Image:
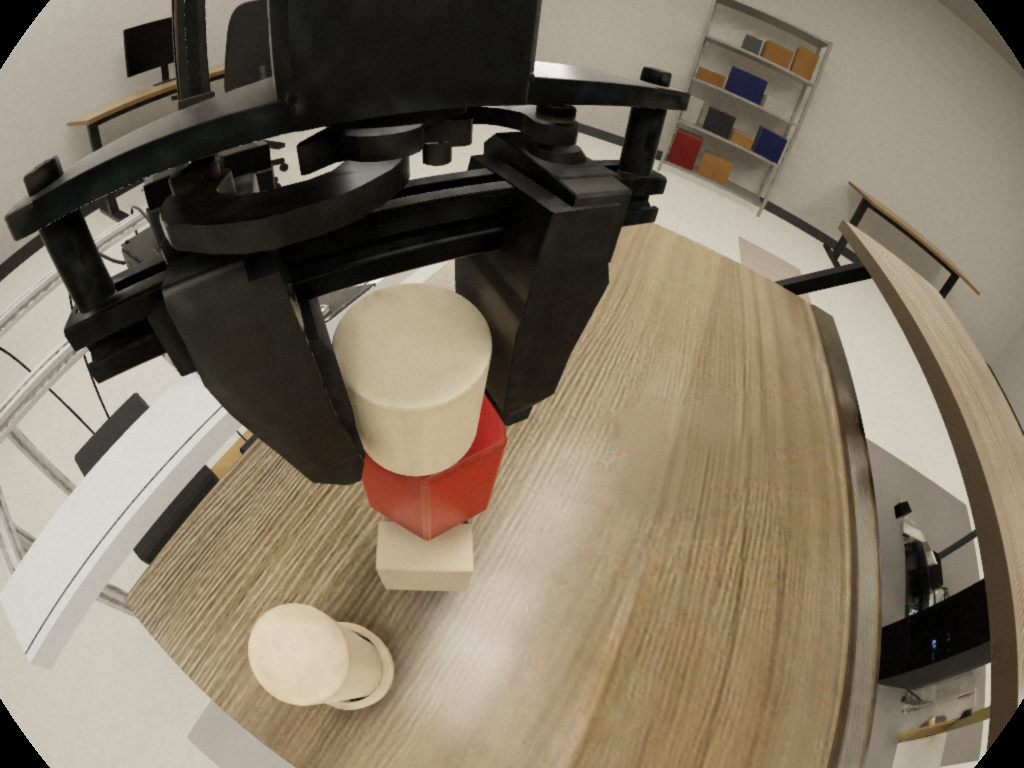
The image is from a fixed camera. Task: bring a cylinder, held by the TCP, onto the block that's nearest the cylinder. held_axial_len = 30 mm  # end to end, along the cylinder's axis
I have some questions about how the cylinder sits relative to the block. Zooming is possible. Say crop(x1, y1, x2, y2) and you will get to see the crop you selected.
crop(260, 230, 700, 670)
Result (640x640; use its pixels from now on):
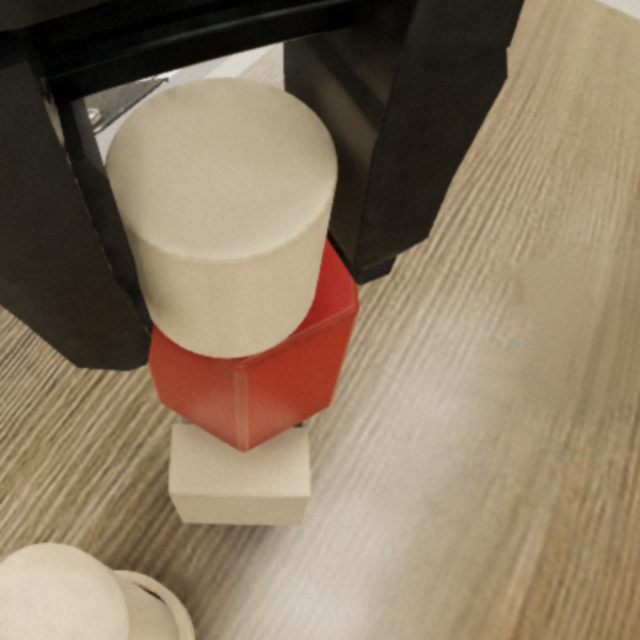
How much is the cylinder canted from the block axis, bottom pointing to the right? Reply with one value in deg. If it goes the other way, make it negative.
1
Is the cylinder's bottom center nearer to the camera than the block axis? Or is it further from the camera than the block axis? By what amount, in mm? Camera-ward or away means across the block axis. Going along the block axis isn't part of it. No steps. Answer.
nearer, 7.2 mm
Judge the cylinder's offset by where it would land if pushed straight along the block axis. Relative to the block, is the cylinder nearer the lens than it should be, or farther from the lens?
Nearer
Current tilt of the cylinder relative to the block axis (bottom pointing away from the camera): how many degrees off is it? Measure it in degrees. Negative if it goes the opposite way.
8
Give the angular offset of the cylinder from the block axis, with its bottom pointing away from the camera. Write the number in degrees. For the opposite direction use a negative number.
8
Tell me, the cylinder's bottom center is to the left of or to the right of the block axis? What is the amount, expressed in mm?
left, 2.7 mm
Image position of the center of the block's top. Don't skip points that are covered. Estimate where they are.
[244, 252]
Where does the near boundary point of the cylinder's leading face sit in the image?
[229, 359]
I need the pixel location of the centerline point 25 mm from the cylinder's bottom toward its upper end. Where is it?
[221, 181]
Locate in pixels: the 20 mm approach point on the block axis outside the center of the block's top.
[245, 168]
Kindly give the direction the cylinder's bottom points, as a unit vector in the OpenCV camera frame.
[-0.16, 0.55, 0.82]
